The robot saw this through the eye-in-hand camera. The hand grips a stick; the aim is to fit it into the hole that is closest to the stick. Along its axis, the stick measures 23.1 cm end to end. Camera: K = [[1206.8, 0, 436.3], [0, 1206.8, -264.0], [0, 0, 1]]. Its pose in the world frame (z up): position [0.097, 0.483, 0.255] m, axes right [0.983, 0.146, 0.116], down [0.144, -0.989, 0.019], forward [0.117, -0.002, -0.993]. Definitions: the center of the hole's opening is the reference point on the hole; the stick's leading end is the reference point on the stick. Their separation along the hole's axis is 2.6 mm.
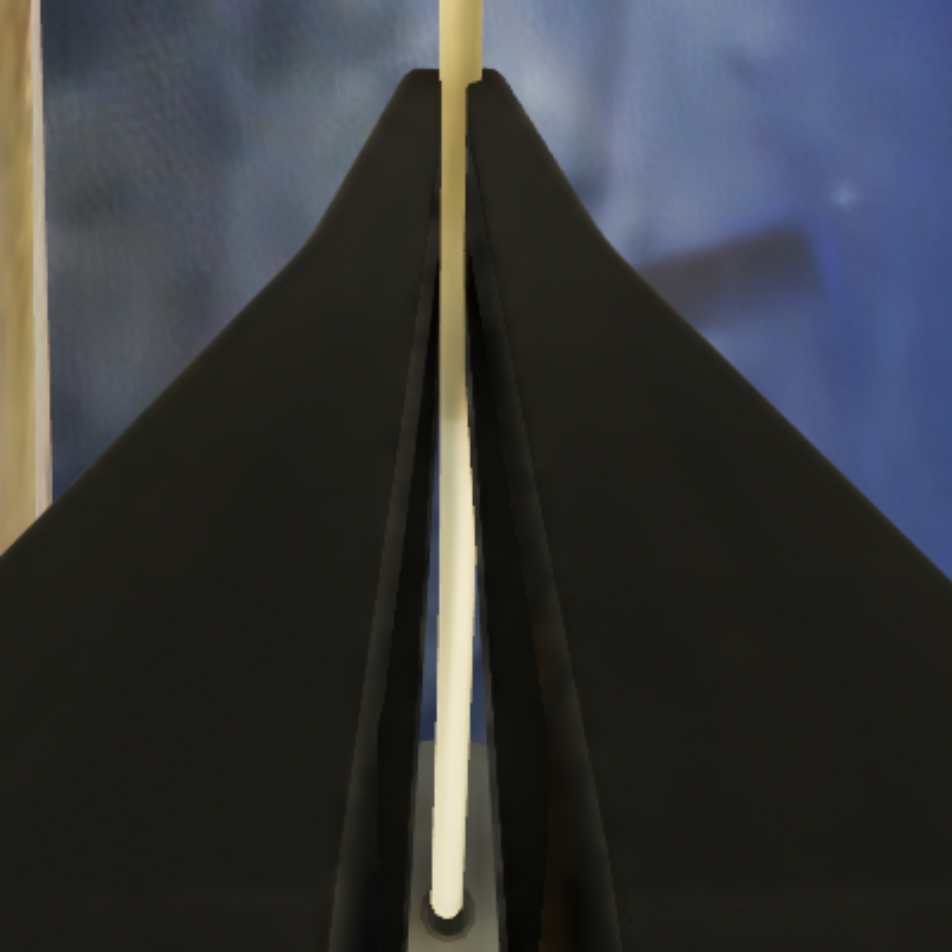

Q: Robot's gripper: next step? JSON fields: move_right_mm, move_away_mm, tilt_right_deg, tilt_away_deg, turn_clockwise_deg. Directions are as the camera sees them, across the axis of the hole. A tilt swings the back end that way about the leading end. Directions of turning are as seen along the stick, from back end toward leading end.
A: {"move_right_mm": 0.1, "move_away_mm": 0.3, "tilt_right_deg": 0, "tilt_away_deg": 4, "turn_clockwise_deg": 0}
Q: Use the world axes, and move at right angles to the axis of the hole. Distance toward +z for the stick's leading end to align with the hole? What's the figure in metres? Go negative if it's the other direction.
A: -0.0003
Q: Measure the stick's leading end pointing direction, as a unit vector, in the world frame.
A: [0.17, -0.93, -0.32]
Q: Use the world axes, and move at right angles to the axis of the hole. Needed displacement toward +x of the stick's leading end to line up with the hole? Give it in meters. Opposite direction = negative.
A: +0.0001
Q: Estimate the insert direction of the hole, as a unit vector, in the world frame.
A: [0.17, -0.95, -0.25]
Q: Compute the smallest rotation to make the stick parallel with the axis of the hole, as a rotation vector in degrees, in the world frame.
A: [-4, -1, 0]
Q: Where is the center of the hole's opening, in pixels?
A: x=447, y=911
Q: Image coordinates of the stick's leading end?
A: x=446, y=898
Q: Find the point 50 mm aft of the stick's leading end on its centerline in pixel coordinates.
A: x=449, y=610
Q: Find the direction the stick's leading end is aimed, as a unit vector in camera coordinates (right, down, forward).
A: [0.00, 0.94, 0.34]
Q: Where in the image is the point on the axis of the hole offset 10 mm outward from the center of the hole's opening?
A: x=448, y=852
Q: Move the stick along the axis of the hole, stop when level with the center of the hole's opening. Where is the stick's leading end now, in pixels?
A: x=446, y=914
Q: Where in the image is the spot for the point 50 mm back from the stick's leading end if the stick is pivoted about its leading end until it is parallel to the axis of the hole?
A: x=448, y=577
